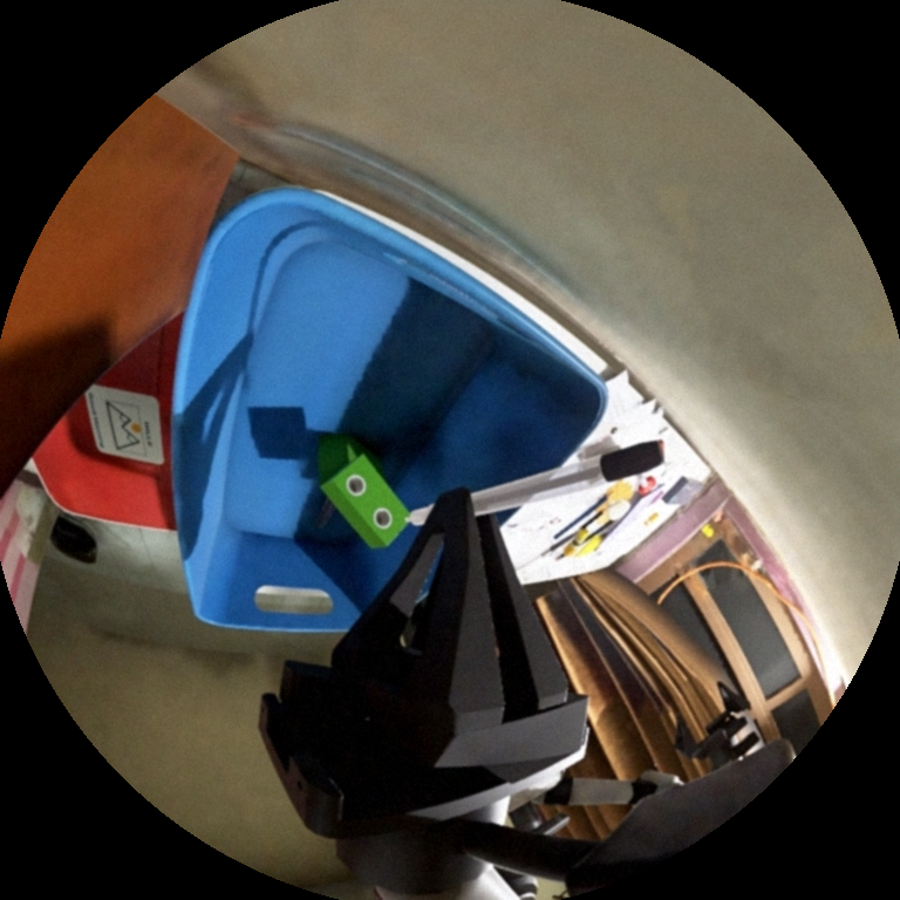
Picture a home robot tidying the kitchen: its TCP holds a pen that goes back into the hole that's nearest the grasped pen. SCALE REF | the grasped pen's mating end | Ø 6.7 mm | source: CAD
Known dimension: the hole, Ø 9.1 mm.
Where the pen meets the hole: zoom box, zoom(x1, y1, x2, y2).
zoom(350, 480, 470, 600)
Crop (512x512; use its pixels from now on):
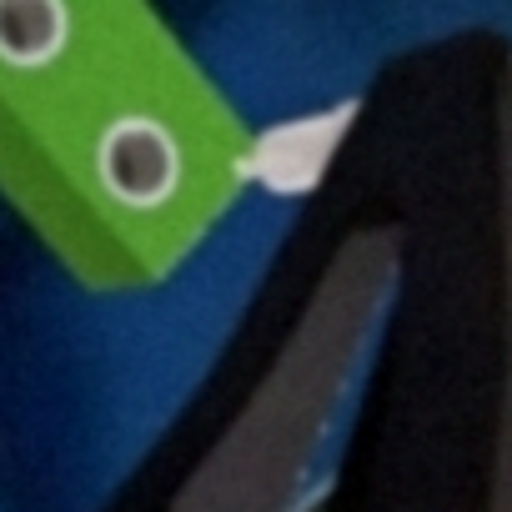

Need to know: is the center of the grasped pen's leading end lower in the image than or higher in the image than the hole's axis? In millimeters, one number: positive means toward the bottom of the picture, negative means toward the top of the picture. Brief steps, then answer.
Leading end at (238,169), hole at (139,161)
Gap along the axis ≈ 27.6 mm
Pushed straight in, it lands at (121,195)
Its miss has a component of 28.9 px toward the bottom of the picture
Scale that way ≈ 7.75 px/mm
Offset = 28.9 / 7.75 = 3.7 mm
Final answer: +3.7

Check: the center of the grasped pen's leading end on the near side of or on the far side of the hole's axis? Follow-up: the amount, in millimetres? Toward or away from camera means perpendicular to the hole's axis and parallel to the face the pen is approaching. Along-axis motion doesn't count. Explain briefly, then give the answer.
Leading end at (238,169), hole at (139,161)
Gap along the axis ≈ 27.6 mm
Pushed straight in, it lands at (121,195)
Its miss has a component of 25.1 px to the near side
Scale that way ≈ 6.71 px/mm
Offset = 25.1 / 6.71 = 3.7 mm
Final answer: Near side, 3.7 mm
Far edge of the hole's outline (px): (168,155)
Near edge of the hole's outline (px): (108,169)
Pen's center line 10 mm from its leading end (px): (287,158)
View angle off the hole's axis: 30°
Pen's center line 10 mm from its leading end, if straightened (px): (289,157)
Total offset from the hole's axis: 5.3 mm
